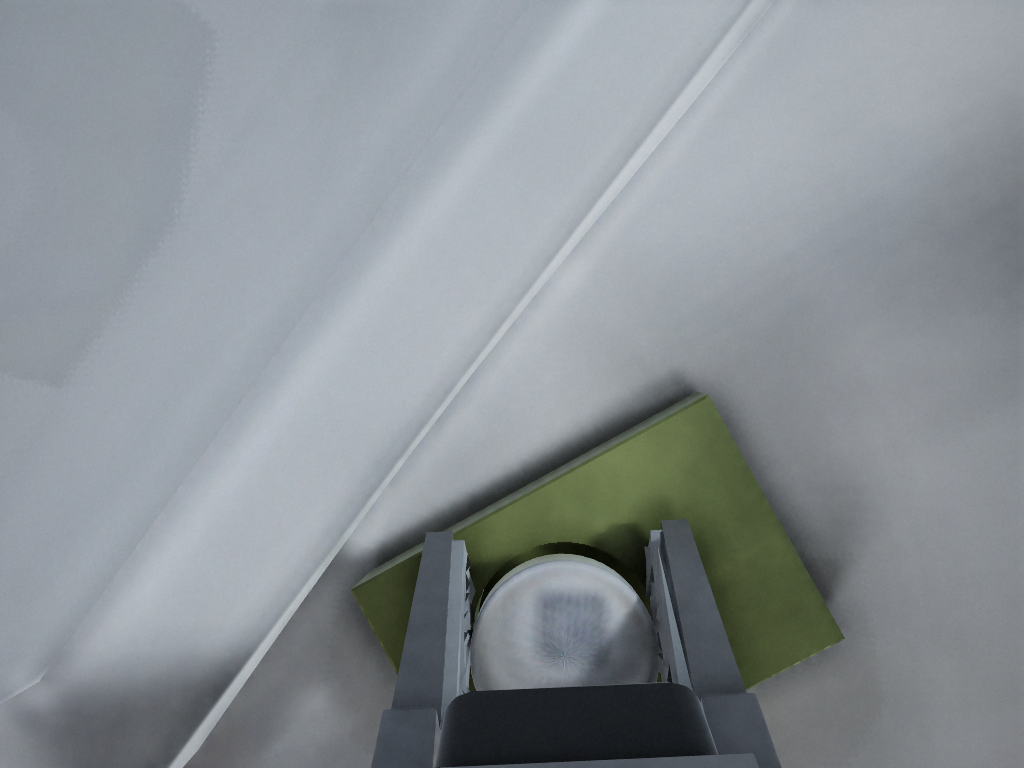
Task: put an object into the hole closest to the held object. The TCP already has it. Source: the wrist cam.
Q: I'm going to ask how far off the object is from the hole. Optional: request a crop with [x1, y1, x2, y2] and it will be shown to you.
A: [420, 438, 750, 768]
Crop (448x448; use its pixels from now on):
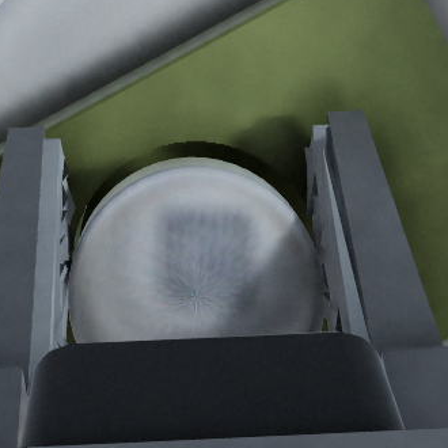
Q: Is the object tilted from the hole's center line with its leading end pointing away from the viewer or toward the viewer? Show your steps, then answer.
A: Leading end at (194, 279)
10 mm back along its center line: (195, 291)
If it were straight, that would be at (191, 302)
The difference has a component of 10.7 px toward the viewer
At about 8.35 px/mm, that's 10.7 / 8.35 = 1.3 mm
Its rear end leans asin(1.3 / 10) = 7° that way, so its leading end points away from the viewer
Final answer: away
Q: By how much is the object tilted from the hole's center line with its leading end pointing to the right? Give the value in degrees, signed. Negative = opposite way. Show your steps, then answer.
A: Leading end at (194, 279)
10 mm back along its center line: (195, 291)
If it were straight, that would be at (191, 302)
The difference has a component of 2.9 px to the right
At about 8.44 px/mm, that's 2.9 / 8.44 = 0.3 mm
Its rear end leans asin(0.3 / 10) = 2° that way, so its leading end points to the left
Final answer: -2
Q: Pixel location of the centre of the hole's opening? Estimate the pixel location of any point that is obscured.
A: (196, 266)
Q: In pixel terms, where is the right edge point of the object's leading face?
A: (315, 293)
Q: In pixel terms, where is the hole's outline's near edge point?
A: (209, 142)
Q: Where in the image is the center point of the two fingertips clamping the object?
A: (187, 172)
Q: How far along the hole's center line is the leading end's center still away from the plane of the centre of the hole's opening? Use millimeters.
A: 7.1 mm
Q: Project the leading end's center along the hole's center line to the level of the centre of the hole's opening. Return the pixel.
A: (195, 264)
